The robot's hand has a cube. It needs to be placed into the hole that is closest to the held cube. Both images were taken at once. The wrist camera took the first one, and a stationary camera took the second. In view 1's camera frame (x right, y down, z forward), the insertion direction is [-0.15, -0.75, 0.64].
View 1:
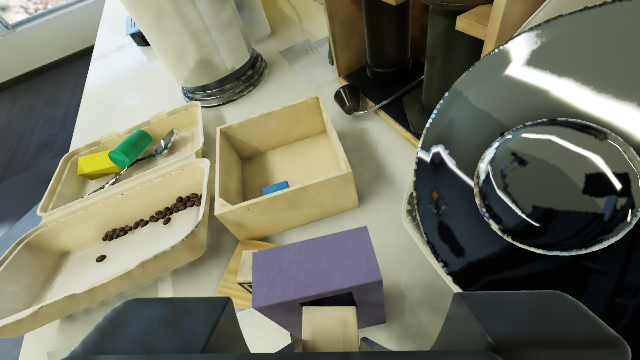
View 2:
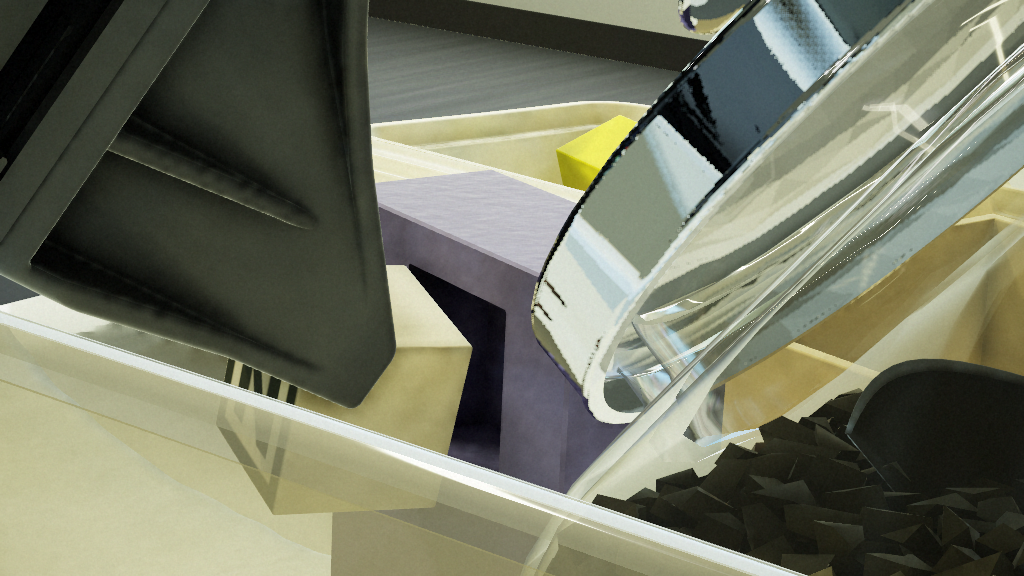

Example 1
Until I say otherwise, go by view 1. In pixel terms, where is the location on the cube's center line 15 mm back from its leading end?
(329, 344)
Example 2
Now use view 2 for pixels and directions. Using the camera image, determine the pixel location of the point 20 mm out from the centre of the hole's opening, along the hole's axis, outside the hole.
(350, 392)
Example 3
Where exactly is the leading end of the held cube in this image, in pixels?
(421, 385)
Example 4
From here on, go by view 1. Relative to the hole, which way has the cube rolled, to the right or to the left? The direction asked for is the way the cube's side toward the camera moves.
Right
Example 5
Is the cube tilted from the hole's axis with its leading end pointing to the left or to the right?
Right
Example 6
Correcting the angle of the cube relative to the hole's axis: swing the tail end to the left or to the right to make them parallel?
Right
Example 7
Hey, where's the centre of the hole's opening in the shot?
(329, 305)
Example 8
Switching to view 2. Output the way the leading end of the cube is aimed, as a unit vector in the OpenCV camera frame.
[0.88, 0.00, 0.47]
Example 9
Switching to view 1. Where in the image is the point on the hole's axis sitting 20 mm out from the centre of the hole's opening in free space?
(336, 343)
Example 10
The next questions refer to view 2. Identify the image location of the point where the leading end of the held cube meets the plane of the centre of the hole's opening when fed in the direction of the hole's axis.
(446, 380)
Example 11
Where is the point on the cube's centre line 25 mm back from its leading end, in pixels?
(283, 387)
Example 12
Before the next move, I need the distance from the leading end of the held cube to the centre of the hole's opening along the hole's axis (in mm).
5.0 mm
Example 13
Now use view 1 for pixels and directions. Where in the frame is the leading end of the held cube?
(328, 315)
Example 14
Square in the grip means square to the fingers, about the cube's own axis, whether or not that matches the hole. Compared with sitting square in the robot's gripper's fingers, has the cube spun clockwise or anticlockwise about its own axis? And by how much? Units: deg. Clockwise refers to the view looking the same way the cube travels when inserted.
Clockwise, 1.2 degrees
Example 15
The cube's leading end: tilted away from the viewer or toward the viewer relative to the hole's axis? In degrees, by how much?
Away, 4.1 degrees
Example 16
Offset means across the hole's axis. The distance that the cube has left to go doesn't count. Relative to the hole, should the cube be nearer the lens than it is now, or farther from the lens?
Nearer
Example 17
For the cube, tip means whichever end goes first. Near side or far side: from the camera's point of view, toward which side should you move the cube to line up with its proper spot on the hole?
Near side
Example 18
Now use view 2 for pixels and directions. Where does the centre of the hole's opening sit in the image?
(452, 375)
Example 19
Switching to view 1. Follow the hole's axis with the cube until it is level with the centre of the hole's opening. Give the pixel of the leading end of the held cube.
(327, 306)
